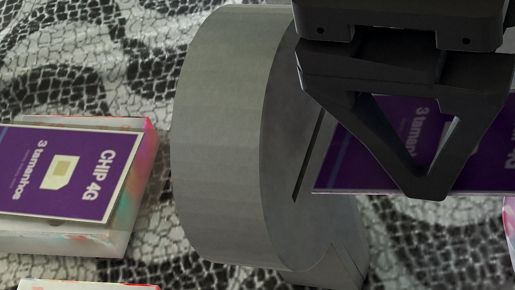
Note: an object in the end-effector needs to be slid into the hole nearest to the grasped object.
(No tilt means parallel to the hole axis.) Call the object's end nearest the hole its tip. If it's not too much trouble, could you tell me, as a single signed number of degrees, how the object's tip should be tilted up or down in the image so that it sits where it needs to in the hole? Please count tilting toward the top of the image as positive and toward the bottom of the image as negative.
+4°
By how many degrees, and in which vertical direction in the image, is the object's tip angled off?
4° down
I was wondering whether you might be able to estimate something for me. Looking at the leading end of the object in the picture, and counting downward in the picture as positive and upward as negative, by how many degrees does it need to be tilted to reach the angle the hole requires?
-4°
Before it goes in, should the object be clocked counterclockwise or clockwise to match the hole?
counterclockwise
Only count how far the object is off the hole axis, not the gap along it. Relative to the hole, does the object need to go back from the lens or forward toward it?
Back from the lens, 2.1 mm.
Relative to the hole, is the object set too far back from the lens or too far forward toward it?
Too far forward toward the lens, 2.1 mm.
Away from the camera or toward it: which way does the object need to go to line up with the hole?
away
